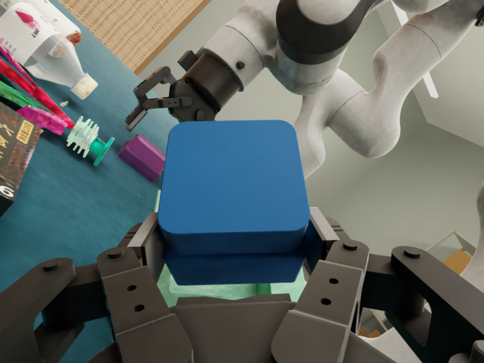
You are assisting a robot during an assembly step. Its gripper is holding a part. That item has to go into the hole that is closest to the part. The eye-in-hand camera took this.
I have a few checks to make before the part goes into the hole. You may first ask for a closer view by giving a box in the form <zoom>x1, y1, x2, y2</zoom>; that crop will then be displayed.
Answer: <zoom>80, 70, 370, 360</zoom>
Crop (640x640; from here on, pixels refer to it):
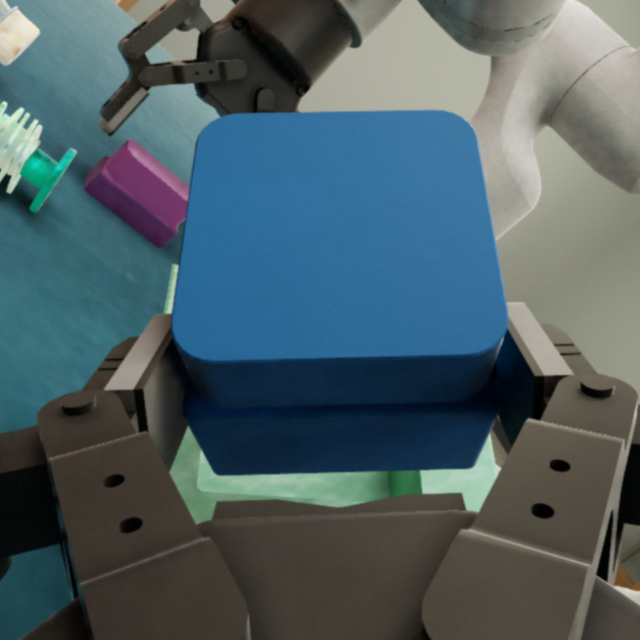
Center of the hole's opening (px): (314, 395)
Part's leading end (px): (342, 352)
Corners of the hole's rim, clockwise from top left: (218, 298), (404, 321), (423, 505), (196, 491)
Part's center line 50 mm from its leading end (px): (339, 247)
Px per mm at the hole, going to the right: 3.1
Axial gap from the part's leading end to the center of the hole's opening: 39.3 mm
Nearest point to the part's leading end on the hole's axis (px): (343, 326)
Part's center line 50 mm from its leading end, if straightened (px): (396, 231)
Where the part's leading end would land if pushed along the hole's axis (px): (312, 419)
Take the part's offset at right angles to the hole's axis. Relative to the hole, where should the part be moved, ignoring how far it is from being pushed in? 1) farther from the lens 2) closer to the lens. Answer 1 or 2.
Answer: 1
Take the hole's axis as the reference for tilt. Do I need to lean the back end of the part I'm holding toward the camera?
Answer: No.
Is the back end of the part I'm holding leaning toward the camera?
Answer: Yes.
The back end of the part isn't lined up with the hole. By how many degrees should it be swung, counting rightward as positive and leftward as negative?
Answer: +11°
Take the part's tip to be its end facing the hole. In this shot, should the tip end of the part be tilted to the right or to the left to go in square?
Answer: It should be tilted to the left.
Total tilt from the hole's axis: 16°
